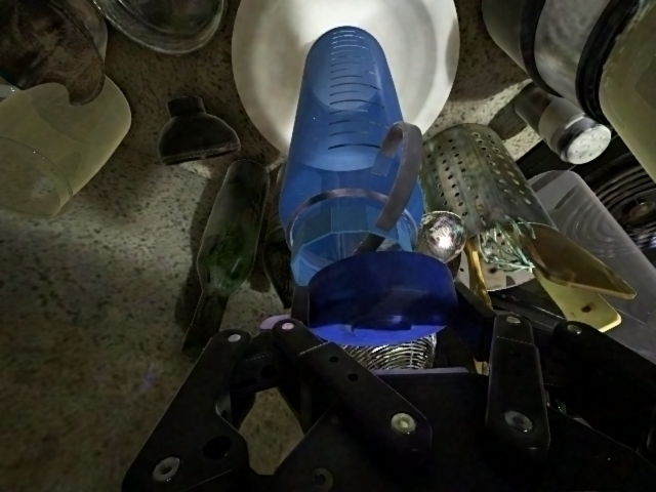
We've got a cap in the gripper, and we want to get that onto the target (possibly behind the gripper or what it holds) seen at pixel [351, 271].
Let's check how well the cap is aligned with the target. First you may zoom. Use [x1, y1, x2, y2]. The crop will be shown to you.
[250, 170, 540, 460]
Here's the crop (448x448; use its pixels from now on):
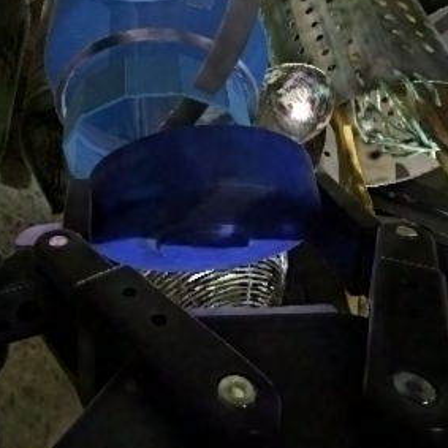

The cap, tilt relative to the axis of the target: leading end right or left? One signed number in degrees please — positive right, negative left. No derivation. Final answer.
-1.3

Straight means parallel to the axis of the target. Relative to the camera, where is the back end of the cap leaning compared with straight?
Away from the camera

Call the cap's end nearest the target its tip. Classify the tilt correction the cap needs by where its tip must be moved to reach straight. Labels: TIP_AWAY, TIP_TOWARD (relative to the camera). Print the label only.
TIP_AWAY
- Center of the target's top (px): (156, 156)
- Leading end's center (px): (197, 180)
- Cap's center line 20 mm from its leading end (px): (205, 238)
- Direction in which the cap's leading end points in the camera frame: [-0.03, -0.82, 0.57]
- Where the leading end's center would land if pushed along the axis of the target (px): (194, 152)
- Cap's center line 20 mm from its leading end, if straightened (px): (203, 236)
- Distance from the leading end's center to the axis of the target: 13.4 mm
